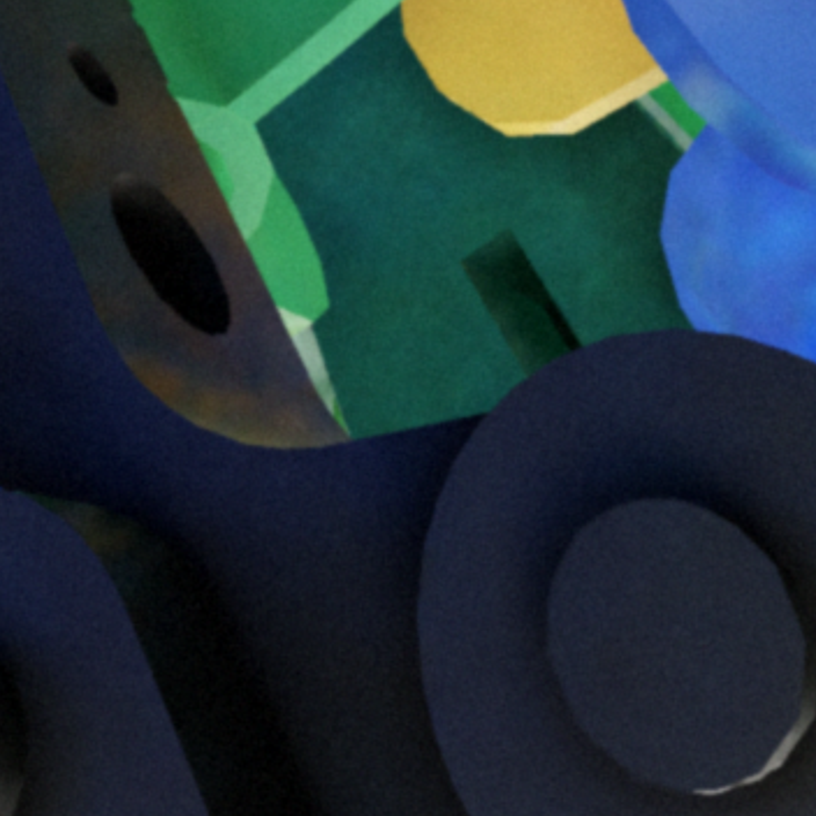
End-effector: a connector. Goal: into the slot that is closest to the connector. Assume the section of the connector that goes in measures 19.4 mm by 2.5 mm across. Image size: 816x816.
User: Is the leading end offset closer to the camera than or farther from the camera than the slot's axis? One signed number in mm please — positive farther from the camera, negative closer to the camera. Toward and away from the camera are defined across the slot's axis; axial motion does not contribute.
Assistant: 13.3

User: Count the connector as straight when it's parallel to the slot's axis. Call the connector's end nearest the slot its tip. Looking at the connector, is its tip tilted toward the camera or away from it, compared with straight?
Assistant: toward

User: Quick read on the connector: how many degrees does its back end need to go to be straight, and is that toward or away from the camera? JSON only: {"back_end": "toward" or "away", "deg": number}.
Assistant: {"back_end": "toward", "deg": 5}

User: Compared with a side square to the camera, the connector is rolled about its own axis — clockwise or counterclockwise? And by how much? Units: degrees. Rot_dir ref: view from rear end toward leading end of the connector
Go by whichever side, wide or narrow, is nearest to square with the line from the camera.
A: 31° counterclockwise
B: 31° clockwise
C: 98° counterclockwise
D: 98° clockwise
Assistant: B

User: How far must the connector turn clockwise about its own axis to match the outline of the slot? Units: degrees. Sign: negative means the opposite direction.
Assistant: -1

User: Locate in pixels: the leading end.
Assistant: (293, 243)

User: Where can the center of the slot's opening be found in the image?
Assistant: (560, 372)

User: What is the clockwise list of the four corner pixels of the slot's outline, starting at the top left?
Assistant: (459, 261), (508, 227), (676, 499), (619, 536)

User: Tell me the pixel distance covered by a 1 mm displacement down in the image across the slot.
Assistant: 14.4

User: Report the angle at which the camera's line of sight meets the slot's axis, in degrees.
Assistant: 22

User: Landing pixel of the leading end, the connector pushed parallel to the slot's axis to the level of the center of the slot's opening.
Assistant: (404, 295)
